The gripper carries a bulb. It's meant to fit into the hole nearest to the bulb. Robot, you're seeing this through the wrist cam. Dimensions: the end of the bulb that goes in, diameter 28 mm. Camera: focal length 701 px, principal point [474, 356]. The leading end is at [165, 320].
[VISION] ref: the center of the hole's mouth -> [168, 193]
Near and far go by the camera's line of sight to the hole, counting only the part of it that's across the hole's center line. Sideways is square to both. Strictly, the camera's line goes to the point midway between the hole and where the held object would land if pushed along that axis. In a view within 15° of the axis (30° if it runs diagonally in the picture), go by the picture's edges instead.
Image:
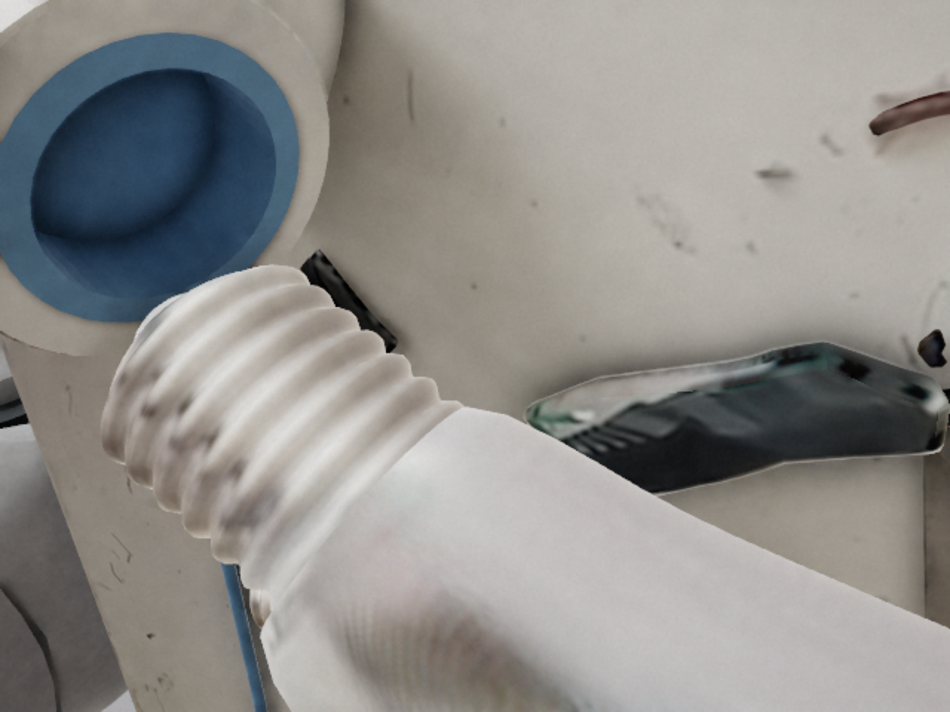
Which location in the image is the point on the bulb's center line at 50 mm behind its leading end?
[519, 639]
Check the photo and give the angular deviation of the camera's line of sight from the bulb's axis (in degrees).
61°
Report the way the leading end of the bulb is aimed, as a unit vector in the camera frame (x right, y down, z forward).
[-0.76, -0.63, 0.16]
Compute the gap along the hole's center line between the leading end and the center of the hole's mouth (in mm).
12.7 mm
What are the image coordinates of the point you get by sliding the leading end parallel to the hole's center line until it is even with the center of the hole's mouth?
[105, 258]
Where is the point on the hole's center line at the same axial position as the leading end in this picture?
[232, 251]
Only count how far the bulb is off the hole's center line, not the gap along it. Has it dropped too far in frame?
Yes
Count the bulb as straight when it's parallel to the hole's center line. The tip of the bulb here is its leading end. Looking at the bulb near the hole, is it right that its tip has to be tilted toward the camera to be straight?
No
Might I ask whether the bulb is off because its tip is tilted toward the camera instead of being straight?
Yes
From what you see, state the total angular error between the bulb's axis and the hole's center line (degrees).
13°
